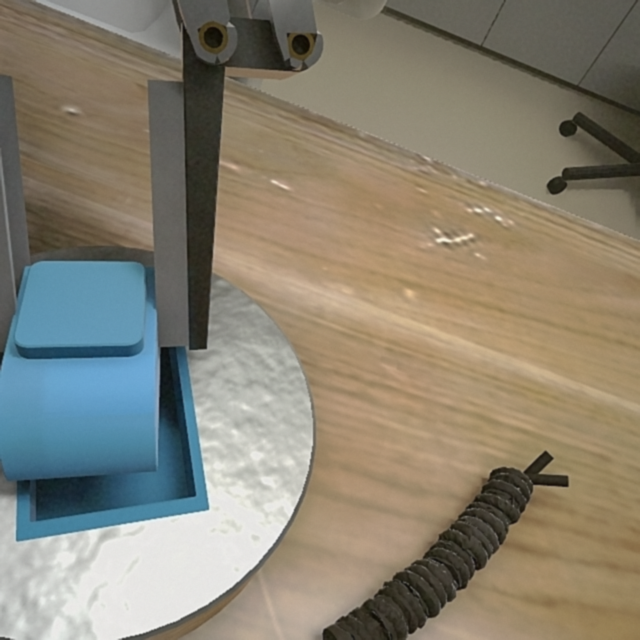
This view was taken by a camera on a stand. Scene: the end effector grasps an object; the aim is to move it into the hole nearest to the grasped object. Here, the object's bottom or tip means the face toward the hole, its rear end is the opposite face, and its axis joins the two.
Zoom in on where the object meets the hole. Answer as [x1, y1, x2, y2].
[0, 260, 360, 620]
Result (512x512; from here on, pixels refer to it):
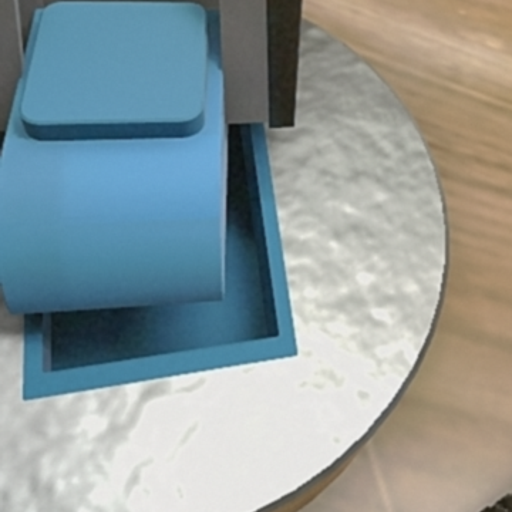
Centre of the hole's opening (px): (156, 209)
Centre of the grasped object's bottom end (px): (133, 183)
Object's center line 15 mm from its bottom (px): (121, 129)
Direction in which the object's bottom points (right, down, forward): [-0.16, 0.66, 0.73]
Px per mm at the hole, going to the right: 5.9
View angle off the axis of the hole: 27 degrees
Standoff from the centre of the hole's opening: 7.1 mm
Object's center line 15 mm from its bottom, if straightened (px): (130, 138)
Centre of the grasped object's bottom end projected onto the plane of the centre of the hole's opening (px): (134, 201)

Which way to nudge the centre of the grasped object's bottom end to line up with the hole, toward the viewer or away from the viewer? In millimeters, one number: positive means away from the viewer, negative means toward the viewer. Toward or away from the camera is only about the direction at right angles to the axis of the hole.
-1.9

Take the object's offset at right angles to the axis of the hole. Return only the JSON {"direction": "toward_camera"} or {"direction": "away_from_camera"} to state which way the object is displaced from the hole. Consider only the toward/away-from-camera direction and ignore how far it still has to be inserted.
{"direction": "away_from_camera"}

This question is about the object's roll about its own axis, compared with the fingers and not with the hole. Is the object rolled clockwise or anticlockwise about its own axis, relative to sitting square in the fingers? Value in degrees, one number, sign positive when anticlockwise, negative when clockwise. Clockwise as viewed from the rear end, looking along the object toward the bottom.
-1

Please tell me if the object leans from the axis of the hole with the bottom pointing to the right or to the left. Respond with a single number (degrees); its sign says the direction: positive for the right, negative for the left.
5

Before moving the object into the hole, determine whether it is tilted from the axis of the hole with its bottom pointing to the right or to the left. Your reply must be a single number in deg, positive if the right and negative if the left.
5

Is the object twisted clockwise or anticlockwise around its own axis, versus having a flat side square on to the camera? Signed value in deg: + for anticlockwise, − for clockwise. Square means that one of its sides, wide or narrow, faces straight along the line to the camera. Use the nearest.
-14

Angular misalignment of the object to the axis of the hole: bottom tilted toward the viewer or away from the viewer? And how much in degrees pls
8 degrees toward

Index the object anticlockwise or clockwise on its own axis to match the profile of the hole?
Anticlockwise

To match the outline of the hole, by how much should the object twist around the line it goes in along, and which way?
Anticlockwise, 7°.
